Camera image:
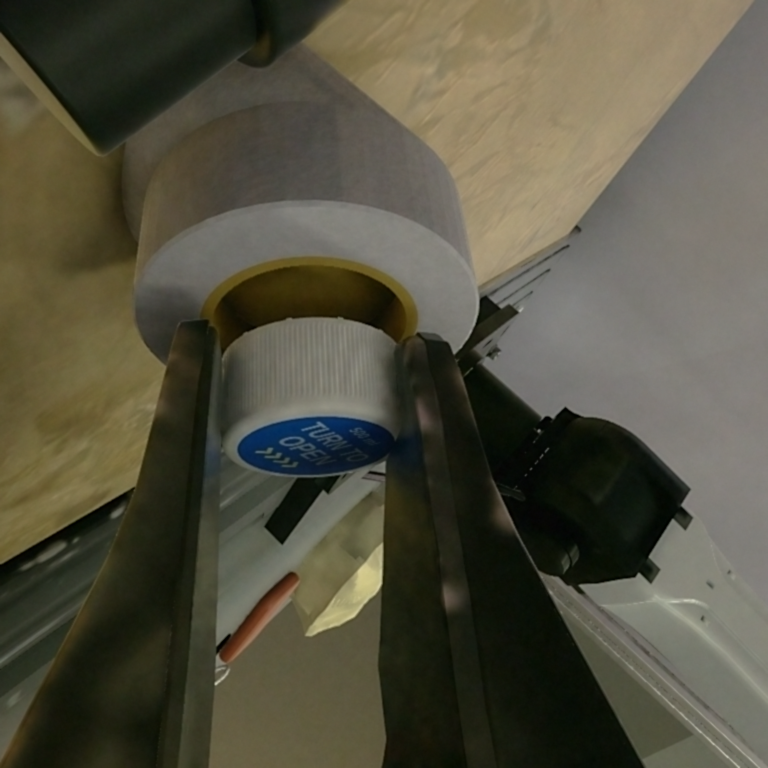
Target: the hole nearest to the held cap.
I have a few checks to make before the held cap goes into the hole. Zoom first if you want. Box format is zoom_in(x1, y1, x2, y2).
zoom_in(140, 170, 450, 480)
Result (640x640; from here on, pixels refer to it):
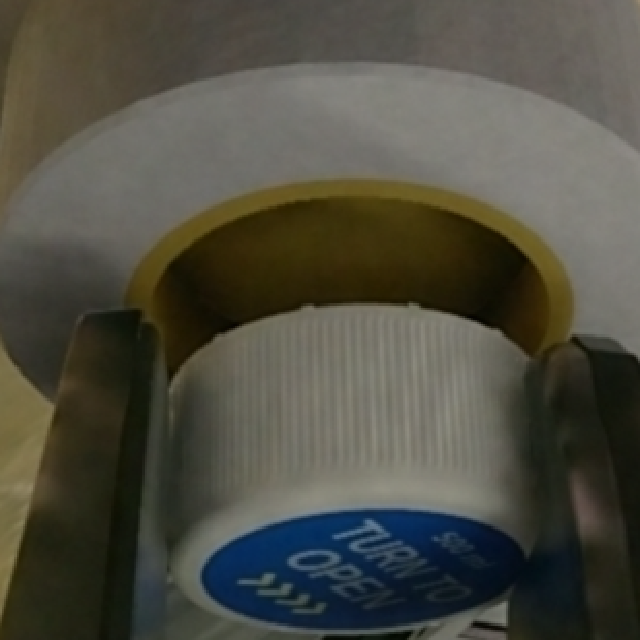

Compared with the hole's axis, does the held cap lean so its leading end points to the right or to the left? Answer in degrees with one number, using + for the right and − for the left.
0

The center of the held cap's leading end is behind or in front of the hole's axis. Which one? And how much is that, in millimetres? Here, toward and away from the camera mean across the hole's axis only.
behind, 6 mm

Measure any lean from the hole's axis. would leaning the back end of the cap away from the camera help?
no

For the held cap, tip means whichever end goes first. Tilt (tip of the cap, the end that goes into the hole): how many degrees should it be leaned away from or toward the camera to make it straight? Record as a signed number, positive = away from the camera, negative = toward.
3°
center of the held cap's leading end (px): (357, 401)
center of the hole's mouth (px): (353, 326)
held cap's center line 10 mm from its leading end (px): (362, 512)
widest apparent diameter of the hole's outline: 401 px
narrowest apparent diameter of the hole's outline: 232 px
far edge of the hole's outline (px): (357, 428)
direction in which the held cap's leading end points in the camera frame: [-0.09, -0.89, 0.45]
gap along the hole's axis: 3 mm
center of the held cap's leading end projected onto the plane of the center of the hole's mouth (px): (356, 370)
